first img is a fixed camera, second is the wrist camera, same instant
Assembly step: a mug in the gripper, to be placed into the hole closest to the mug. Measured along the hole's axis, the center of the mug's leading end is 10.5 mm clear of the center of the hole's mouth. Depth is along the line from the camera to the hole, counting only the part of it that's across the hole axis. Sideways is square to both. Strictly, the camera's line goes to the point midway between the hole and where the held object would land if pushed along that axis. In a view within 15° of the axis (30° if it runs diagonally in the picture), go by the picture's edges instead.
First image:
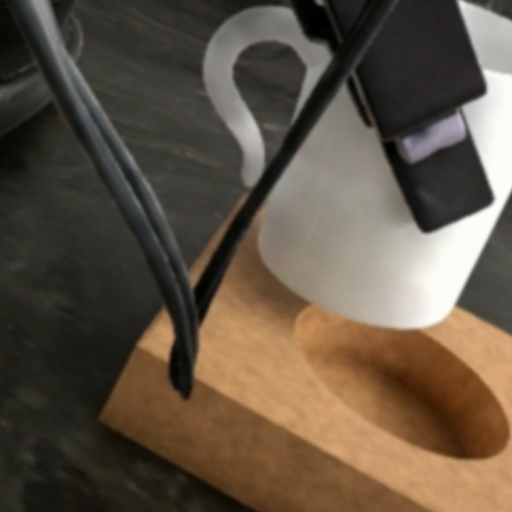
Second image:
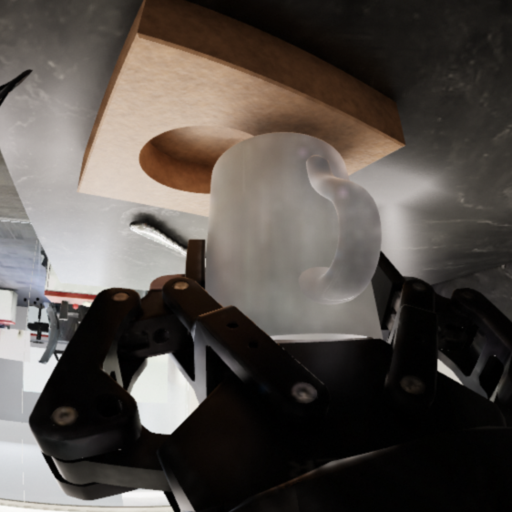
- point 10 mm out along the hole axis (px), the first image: [418, 349]
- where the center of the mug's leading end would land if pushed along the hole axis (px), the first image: [337, 299]
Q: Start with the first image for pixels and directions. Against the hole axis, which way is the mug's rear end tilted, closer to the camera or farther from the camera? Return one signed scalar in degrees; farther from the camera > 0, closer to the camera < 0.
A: -3.6
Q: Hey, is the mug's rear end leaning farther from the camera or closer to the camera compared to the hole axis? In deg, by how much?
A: 3.6 degrees closer
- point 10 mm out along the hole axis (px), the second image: [206, 182]
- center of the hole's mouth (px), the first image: [402, 375]
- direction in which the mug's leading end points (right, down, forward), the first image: [-0.25, 0.86, 0.44]
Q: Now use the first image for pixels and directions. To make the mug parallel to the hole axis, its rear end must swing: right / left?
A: right
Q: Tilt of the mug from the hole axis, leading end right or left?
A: right
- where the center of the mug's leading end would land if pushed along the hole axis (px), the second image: [278, 155]
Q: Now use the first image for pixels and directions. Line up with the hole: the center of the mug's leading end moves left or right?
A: right
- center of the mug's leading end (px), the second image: [278, 174]
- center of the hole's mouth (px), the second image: [207, 164]
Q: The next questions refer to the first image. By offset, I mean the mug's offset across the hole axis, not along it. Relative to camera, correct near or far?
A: Near
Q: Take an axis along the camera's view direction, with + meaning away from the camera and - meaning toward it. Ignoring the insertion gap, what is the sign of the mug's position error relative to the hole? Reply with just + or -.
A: +
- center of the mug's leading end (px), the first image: [353, 273]
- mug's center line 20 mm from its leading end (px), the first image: [374, 219]
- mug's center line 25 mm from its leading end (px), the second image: [282, 219]
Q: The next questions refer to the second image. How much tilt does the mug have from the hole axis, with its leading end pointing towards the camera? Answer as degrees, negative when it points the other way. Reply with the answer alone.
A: -8.3
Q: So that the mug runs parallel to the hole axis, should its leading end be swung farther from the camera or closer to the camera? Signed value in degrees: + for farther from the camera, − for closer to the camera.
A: -8.3
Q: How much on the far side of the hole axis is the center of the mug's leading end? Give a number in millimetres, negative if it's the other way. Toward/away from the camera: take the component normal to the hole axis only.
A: -10
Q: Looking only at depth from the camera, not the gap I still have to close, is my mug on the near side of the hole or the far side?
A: It's on the near side.
